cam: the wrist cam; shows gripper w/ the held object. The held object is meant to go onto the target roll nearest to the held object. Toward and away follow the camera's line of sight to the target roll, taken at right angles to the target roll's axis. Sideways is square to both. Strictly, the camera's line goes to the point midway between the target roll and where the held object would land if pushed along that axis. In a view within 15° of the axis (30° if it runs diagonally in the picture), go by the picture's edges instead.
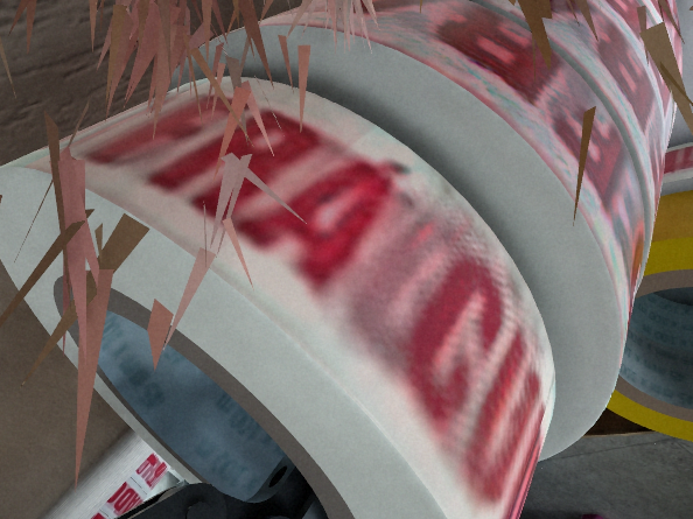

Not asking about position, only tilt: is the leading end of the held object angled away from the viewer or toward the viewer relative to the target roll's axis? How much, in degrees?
toward, 1.0°
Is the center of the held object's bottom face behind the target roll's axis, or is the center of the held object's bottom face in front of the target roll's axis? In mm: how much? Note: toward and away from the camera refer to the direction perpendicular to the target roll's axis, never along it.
behind, 6.1 mm
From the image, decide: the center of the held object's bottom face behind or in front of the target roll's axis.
behind
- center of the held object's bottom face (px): (299,320)
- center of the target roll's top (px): (325,301)
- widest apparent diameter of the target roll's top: 551 px
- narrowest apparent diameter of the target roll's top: 351 px
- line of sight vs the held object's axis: 59.9°
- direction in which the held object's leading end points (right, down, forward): [0.56, -0.59, 0.58]
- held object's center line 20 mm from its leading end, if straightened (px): (257,367)
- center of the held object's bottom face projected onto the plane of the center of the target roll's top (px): (313,305)
